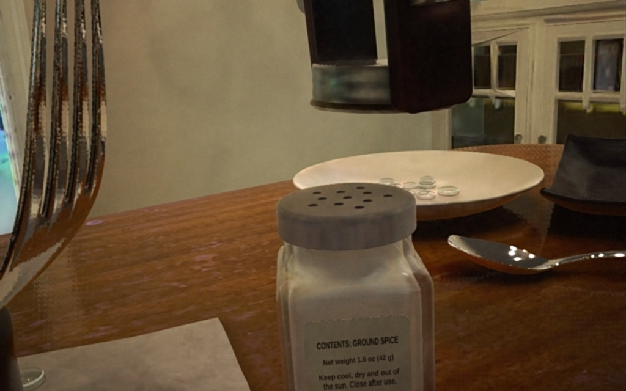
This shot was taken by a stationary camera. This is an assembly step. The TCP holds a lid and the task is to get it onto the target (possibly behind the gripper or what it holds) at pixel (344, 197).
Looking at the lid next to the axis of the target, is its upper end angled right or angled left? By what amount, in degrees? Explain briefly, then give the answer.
Lower end at [383, 104]
10 mm back along its center line: [383, 70]
If it were straight, that would be at [381, 70]
The difference has a component of 1.5 px right
At about 3.42 px/mm, that's 1.5 / 3.42 = 0.4 mm
Its upper end leans asin(0.4 / 10) = 2° that way, so its lower end points left
Answer: Right, 2°
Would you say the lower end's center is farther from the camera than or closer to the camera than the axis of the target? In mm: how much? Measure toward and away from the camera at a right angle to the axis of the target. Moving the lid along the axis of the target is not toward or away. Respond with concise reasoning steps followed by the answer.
Lower end at [383, 104], target at [344, 197]
Gap along the axis ≈ 24.7 mm
Pushed straight on, it lands at [386, 185]
Its miss has a component of 10.8 px farther from the camera
Scale that way ≈ 0.81 px/mm
Offset = 10.8 / 0.81 = 13.3 mm
Answer: Farther, 13.3 mm
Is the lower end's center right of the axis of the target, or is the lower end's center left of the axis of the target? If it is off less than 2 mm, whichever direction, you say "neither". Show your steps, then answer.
Lower end at [383, 104], target at [344, 197]
Gap along the axis ≈ 24.7 mm
Pushed straight on, it lands at [386, 185]
Its miss has a component of 41.7 px right
Scale that way ≈ 3.36 px/mm
Offset = 41.7 / 3.36 = 12.4 mm
Answer: Right
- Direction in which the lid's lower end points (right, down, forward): [0.02, 0.97, 0.26]
